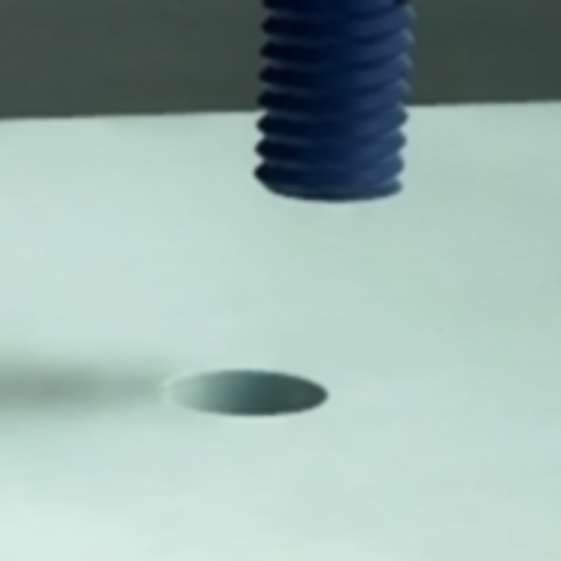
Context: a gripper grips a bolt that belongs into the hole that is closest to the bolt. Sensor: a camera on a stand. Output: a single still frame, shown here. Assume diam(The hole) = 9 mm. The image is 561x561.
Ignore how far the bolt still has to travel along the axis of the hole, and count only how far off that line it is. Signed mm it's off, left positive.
-3.9 mm
